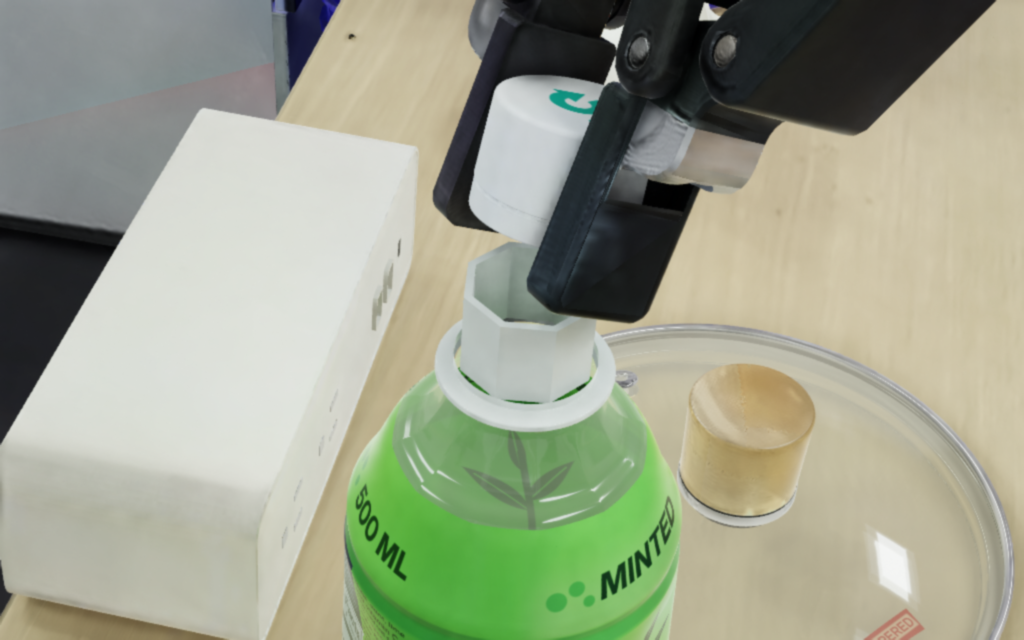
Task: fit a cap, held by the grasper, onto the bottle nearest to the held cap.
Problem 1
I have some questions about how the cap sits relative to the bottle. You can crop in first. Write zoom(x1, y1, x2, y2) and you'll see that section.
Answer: zoom(340, 50, 740, 450)
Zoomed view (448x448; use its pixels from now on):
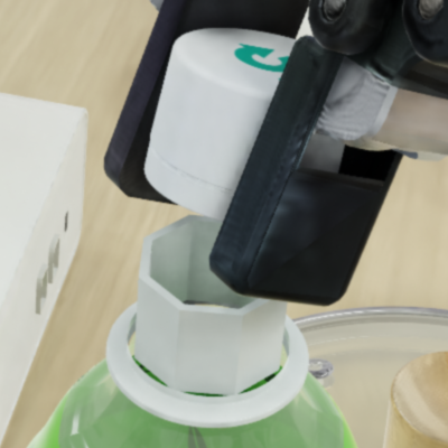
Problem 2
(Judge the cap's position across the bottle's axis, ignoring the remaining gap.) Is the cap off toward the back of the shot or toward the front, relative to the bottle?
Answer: Toward the back
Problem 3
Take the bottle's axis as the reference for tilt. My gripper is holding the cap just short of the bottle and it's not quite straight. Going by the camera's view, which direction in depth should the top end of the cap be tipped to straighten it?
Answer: Toward the camera
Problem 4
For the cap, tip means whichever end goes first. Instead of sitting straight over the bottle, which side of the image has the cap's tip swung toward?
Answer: Left
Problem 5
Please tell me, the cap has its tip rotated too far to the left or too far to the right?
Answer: Too far to the left.
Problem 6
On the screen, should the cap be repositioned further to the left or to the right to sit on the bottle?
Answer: It should be repositioned further to the left.
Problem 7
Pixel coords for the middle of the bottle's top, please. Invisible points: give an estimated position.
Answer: [215, 262]
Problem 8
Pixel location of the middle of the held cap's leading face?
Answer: [240, 189]
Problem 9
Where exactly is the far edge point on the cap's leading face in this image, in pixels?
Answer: [239, 153]
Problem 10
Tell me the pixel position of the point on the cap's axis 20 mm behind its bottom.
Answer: [270, 65]
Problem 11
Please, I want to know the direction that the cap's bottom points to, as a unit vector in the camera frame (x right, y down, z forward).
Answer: [-0.21, 0.88, 0.42]
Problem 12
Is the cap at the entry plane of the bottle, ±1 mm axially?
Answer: No
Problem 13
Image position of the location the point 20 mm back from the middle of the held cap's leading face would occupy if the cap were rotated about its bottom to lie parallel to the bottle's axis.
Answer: [250, 80]
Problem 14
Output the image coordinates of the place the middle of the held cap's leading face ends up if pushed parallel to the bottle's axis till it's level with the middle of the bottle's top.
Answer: [234, 254]
